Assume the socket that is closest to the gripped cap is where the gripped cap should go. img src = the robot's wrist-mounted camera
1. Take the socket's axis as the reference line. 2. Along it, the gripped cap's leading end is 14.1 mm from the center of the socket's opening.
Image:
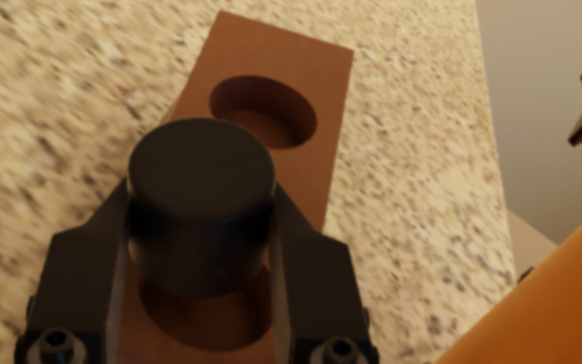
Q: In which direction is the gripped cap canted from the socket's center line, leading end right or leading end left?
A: right
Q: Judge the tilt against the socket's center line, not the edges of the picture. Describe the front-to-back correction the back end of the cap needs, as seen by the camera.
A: Leaning away from the camera
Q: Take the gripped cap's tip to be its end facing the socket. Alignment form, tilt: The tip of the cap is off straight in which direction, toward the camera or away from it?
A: The tip is off straight by 2° away from the camera.
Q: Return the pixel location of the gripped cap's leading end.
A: x=197, y=241
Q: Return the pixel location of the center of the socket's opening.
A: x=208, y=288
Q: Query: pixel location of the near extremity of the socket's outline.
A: x=192, y=347
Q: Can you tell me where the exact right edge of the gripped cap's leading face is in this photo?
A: x=266, y=255
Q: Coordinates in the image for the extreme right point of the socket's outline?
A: x=277, y=310
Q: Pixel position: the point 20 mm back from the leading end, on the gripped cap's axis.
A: x=201, y=176
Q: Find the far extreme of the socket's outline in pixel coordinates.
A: x=222, y=236
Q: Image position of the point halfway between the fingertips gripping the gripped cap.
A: x=200, y=180
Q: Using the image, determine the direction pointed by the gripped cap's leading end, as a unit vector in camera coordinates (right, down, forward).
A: [-0.03, 0.82, 0.57]
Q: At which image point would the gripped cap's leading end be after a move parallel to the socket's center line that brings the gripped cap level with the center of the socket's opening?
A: x=186, y=282
